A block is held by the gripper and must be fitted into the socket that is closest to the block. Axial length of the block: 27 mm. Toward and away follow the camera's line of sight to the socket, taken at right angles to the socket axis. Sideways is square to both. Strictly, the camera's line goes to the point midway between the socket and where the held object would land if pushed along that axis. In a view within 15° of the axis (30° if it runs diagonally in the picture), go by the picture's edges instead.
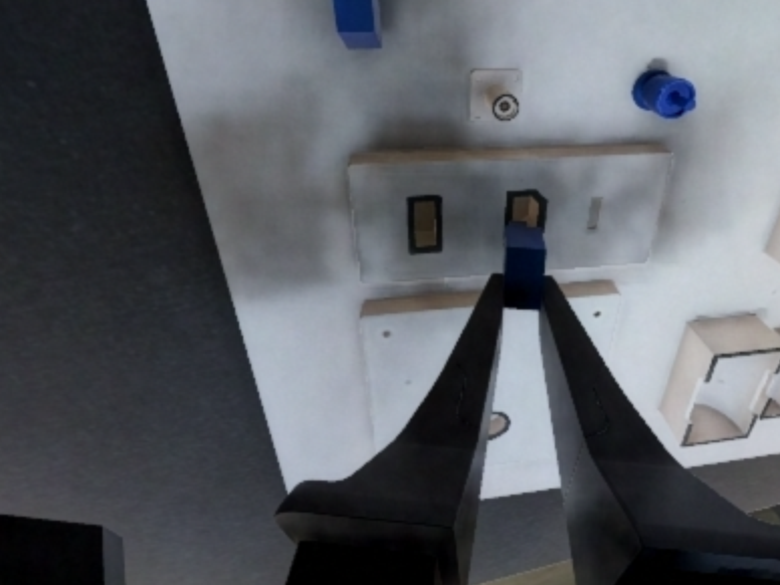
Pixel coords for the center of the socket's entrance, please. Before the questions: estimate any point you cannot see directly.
(525, 218)
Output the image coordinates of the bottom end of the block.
(519, 241)
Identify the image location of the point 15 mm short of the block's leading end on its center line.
(521, 261)
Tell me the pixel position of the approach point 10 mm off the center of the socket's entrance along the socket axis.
(533, 233)
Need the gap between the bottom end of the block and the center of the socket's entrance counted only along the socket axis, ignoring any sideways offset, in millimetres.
3.0
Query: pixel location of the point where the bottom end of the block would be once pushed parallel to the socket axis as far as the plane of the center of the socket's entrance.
(517, 237)
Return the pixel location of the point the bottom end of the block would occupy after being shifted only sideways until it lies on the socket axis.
(527, 222)
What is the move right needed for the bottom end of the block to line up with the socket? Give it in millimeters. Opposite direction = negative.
5.6
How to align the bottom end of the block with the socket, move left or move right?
right
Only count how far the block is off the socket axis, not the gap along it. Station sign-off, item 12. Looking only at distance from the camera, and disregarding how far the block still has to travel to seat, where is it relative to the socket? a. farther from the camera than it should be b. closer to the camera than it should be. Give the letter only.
a
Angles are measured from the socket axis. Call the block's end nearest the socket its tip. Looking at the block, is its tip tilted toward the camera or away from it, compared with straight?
away
